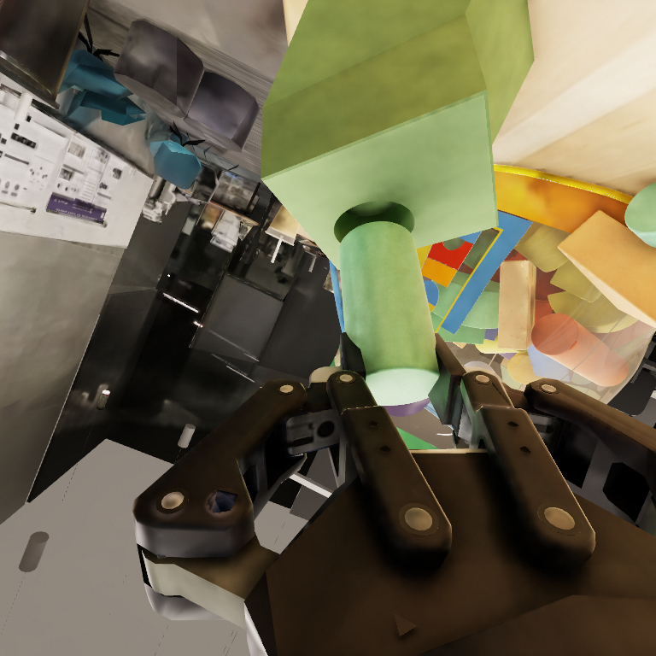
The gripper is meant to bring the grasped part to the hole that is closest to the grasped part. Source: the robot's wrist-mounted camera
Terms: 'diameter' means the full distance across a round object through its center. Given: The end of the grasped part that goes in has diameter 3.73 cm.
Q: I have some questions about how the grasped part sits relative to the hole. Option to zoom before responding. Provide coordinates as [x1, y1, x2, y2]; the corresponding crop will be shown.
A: [250, 160, 560, 470]
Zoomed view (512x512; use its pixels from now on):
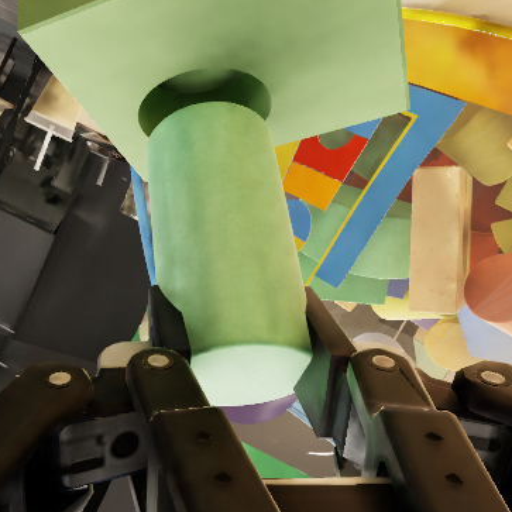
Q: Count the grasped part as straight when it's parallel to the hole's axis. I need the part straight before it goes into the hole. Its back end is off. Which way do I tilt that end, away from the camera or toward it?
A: Away from the camera.
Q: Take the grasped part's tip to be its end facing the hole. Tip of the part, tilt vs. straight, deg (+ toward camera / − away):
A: -9.2°
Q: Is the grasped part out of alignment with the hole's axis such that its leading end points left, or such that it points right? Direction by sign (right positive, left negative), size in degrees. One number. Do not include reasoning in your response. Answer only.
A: -0.7
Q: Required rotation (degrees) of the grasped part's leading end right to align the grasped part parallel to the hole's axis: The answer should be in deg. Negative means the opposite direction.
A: 0.7
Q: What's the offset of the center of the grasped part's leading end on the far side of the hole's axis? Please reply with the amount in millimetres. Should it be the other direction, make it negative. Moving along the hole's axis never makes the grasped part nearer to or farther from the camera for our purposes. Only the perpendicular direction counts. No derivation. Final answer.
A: 0.7
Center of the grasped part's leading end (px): [208, 147]
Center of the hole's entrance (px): [204, 113]
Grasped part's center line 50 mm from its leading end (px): [226, 293]
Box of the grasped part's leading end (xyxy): [145, 99, 271, 188]
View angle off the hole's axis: 53.8 degrees
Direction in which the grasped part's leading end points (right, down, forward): [-0.03, -0.85, 0.53]
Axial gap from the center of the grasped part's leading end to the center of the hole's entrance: 11.7 mm
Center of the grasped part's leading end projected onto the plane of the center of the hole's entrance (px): [204, 114]
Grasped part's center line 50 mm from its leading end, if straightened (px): [225, 306]
